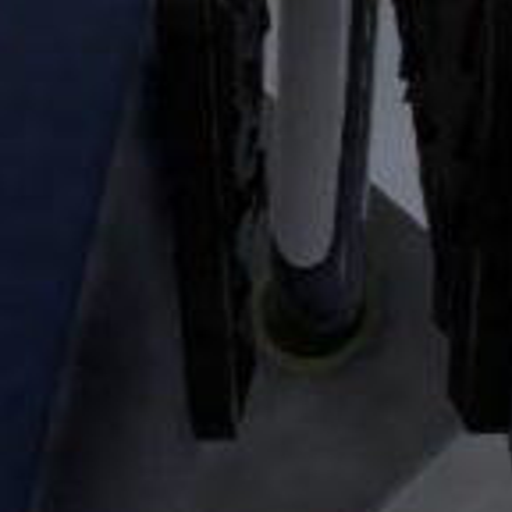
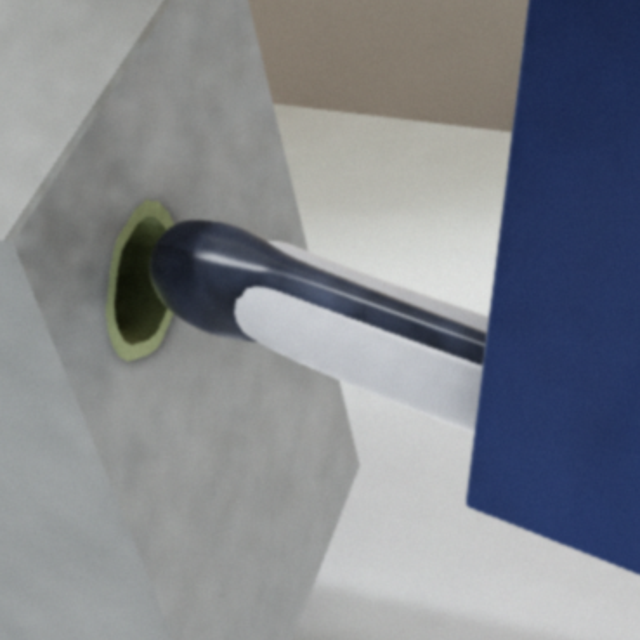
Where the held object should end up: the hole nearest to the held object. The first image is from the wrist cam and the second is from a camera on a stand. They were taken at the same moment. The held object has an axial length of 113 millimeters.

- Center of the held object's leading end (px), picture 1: (319, 300)
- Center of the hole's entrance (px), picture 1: (313, 305)
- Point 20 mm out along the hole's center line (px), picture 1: (262, 174)
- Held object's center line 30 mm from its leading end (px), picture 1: (320, 64)
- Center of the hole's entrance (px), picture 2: (145, 281)
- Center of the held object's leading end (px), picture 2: (174, 263)
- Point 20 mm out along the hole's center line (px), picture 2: (339, 311)
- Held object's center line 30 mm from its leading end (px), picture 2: (441, 351)
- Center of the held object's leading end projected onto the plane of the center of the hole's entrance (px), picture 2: (139, 258)
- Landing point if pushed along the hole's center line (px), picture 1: (327, 323)
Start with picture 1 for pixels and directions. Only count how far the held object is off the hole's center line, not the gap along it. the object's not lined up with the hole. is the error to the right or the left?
to the right
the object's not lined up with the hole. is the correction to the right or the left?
to the left
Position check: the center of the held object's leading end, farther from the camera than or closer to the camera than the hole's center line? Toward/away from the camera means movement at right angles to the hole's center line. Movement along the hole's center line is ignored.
Closer
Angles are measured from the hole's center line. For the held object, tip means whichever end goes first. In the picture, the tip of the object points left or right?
left
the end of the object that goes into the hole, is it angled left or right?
left
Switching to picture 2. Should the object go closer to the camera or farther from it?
Farther
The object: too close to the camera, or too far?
Too close
